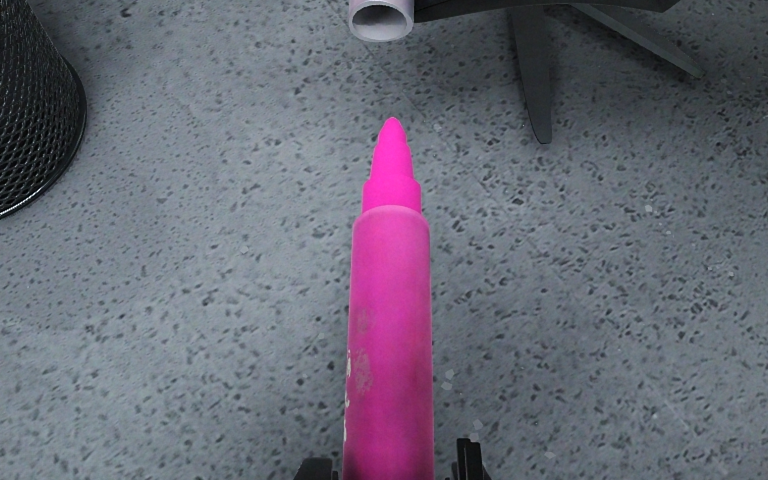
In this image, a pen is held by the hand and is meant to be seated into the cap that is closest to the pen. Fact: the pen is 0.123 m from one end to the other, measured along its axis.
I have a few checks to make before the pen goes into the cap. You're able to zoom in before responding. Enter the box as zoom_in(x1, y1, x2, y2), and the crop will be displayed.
zoom_in(240, 0, 570, 330)
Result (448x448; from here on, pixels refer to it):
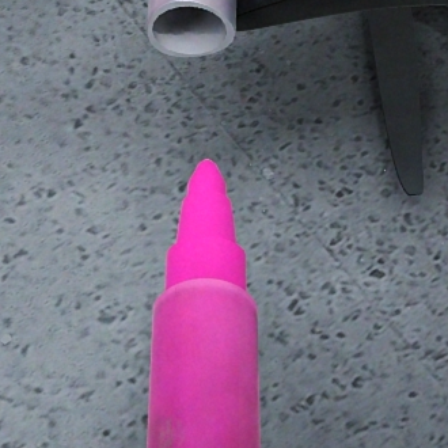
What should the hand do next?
Tilt the pen's rear end 5° away from the viewer, pivoting on its leading end. Move the pen 0.0037 m to the left and 0.0051 m away from the viewer. Then guide it straight in.
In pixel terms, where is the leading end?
(207, 161)
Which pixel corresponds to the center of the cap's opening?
(189, 31)
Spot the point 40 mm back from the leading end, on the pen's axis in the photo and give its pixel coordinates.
(204, 401)
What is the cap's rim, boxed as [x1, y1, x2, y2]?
[152, 6, 226, 54]
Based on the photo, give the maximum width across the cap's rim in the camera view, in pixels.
74 px
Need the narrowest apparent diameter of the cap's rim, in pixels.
48 px
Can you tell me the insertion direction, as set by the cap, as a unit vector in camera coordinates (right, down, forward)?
[0.04, -0.93, 0.38]
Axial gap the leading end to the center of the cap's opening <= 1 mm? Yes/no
No
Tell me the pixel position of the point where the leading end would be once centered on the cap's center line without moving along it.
(182, 177)
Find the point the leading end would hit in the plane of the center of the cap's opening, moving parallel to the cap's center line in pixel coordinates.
(212, 11)
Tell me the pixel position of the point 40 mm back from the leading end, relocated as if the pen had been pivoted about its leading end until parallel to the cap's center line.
(197, 410)
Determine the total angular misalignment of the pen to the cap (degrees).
5°
